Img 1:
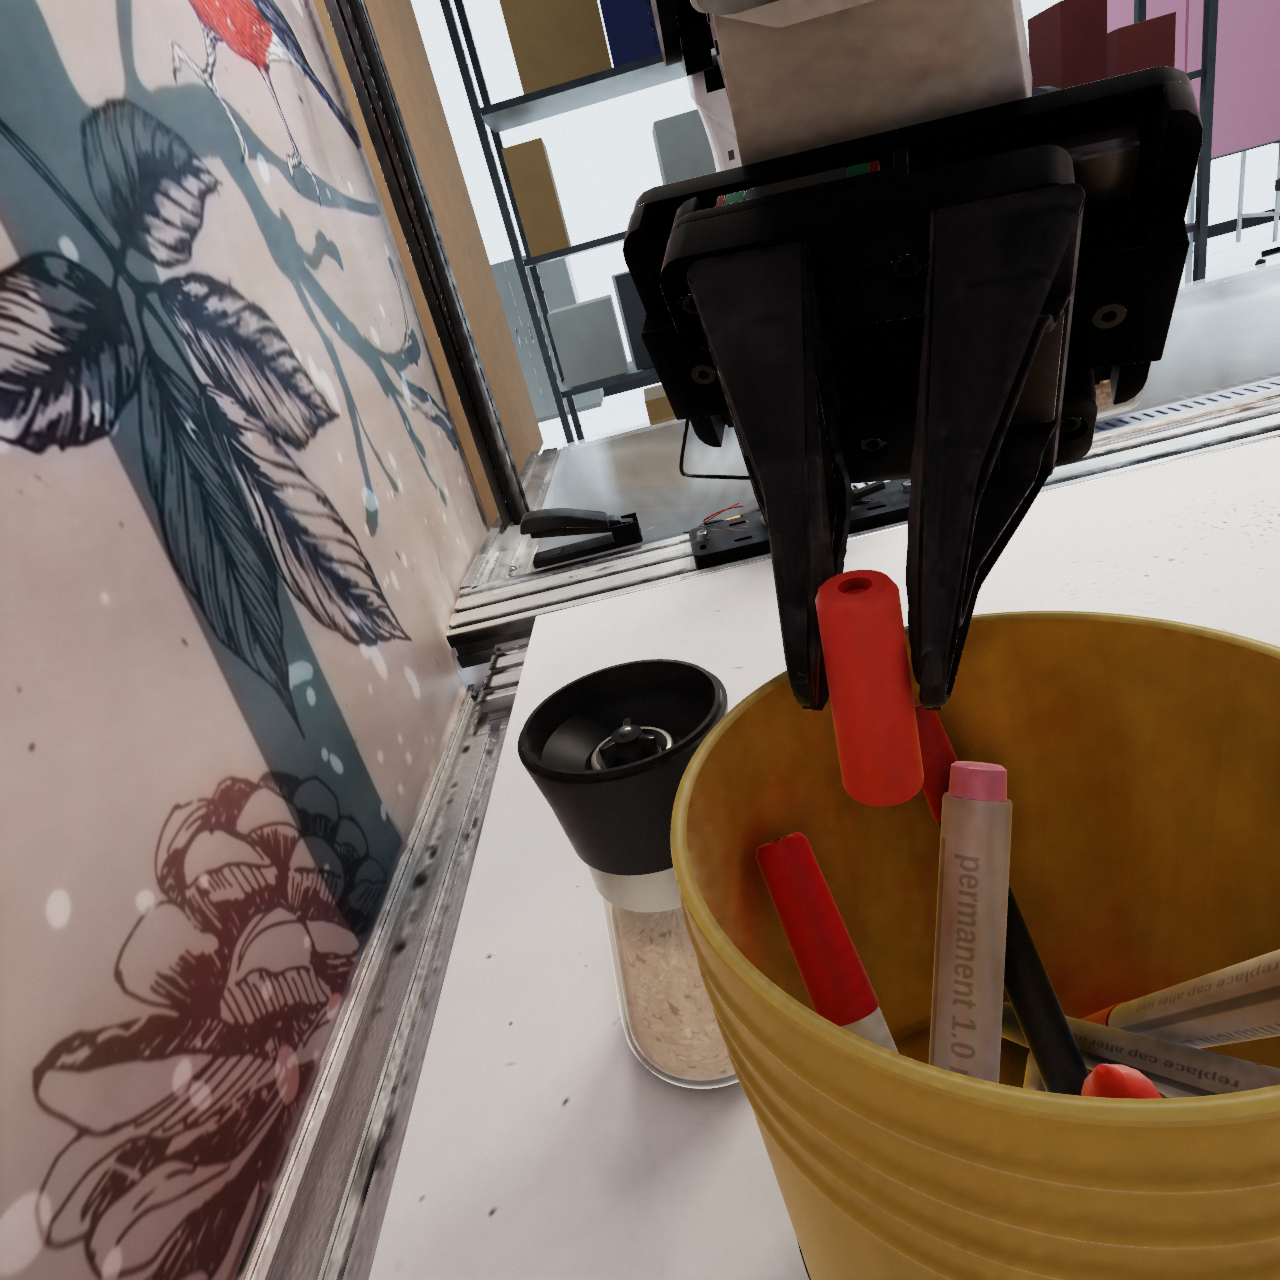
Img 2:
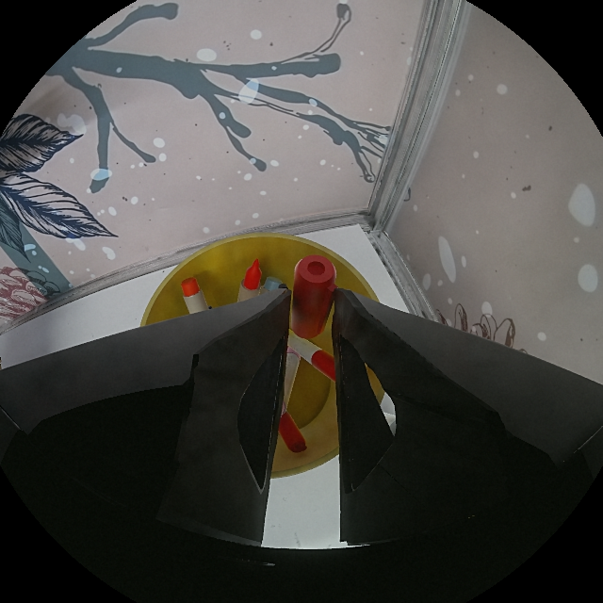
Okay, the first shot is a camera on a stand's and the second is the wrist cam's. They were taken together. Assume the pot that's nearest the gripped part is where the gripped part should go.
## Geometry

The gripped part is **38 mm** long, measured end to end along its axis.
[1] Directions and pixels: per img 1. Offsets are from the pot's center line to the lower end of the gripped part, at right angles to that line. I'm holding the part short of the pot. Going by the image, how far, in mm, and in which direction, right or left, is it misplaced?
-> 21.3 mm, left
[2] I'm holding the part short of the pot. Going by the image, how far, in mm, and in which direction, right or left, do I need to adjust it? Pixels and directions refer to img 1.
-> 21.3 mm, right
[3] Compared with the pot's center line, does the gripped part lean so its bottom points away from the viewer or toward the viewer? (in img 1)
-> Away
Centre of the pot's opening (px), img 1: (1015, 772)
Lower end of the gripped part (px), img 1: (882, 780)
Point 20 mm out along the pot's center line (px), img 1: (1009, 669)
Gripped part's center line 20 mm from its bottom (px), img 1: (869, 684)
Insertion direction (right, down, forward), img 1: [0.24, 0.87, 0.42]
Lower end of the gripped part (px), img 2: (306, 324)
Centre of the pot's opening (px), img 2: (256, 335)
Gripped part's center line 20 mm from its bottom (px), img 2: (310, 300)
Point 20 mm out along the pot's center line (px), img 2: (250, 315)
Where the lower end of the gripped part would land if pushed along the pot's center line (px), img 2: (306, 326)
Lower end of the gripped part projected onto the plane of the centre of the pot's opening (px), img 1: (884, 790)
